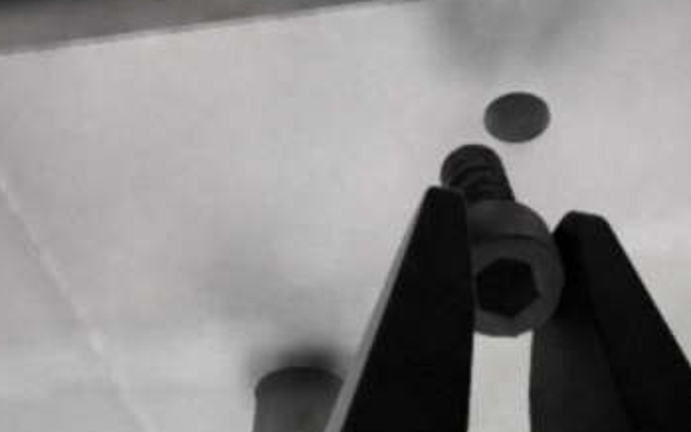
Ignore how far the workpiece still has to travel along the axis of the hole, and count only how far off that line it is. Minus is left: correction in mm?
6.6 mm
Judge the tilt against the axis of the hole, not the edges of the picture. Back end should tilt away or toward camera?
away
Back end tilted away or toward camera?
toward
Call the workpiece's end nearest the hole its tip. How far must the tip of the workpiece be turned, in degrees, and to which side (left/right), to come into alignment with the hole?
6.6 degrees, right
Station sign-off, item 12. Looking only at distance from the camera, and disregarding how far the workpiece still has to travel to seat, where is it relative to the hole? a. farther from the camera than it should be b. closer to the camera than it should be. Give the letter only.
b
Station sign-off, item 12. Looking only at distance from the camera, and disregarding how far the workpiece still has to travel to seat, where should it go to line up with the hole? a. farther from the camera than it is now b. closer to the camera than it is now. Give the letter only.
a
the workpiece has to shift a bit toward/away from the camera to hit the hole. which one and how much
away, 2.1 mm
